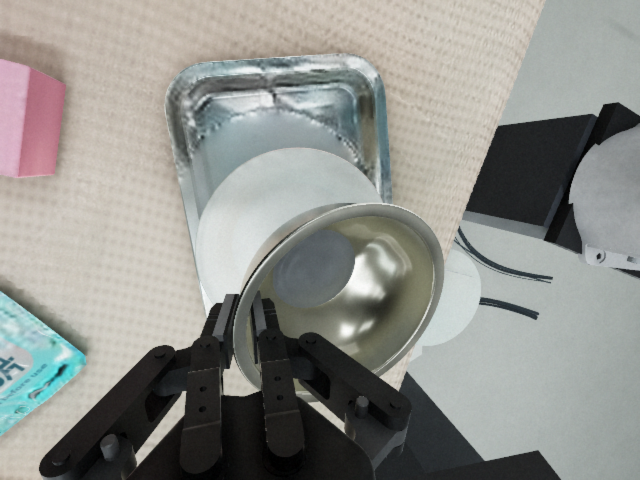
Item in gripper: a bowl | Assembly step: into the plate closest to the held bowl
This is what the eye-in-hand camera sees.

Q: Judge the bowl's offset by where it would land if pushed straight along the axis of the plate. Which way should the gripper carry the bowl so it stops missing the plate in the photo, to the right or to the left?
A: It should carry it to the right.

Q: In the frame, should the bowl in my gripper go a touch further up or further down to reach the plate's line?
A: down

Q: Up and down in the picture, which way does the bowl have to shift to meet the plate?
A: Down

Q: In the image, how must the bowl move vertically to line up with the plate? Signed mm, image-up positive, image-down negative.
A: -7 mm

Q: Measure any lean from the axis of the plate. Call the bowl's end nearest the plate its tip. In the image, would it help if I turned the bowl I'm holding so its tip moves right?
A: Yes

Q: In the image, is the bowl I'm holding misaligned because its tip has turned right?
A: No

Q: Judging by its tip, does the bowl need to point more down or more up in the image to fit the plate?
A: down
